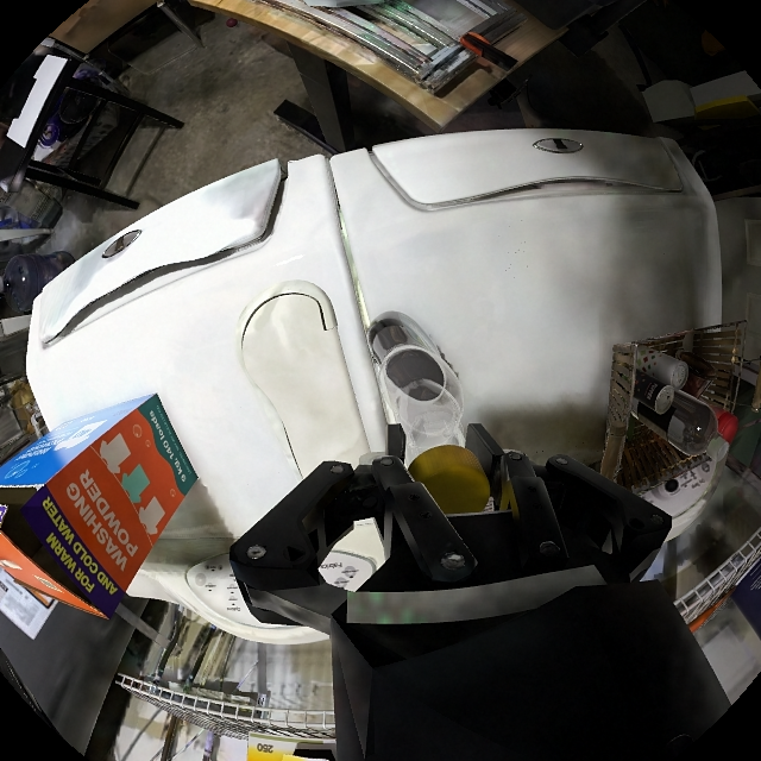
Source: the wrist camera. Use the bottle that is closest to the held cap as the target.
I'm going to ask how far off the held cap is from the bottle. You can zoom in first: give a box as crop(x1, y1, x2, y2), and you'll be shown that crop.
crop(340, 360, 500, 520)
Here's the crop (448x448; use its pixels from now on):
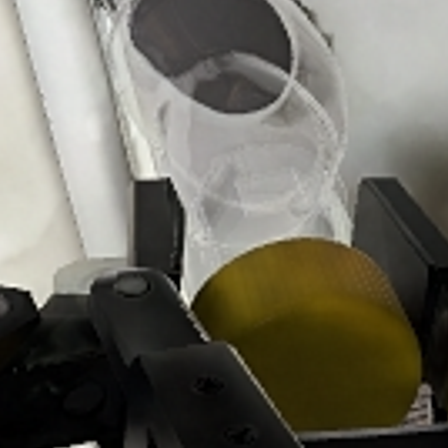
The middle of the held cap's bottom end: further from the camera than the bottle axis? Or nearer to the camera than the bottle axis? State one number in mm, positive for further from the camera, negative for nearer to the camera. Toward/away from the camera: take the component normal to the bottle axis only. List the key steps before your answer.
Leading end at (290, 331), bottle at (286, 266)
Gap along the axis ≈ 29.6 mm
Pushed straight on, it lands at (259, 234)
Its miss has a component of 38.3 px nearer to the camera
Scale that way ≈ 4.38 px/mm
Offset = 38.3 / 4.38 = 8.7 mm
Answer: -8.7
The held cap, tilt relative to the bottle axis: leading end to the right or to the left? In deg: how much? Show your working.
Leading end at (290, 331)
10 mm back along its center line: (302, 369)
If it were straight, that would be at (302, 371)
The difference has a component of 0.6 px to the right
At about 6.74 px/mm, that's 0.6 / 6.74 = 0.1 mm
Its rear end leans asin(0.1 / 10) = 1° that way, so its leading end points to the left
Answer: Left, 1 degree
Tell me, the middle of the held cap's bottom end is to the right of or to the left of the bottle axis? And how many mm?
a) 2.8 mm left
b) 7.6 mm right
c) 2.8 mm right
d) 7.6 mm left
a
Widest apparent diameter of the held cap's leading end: 220 px
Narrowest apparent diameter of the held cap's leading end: 172 px
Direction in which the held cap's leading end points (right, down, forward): [-0.02, -0.32, 0.95]
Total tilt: 2 degrees
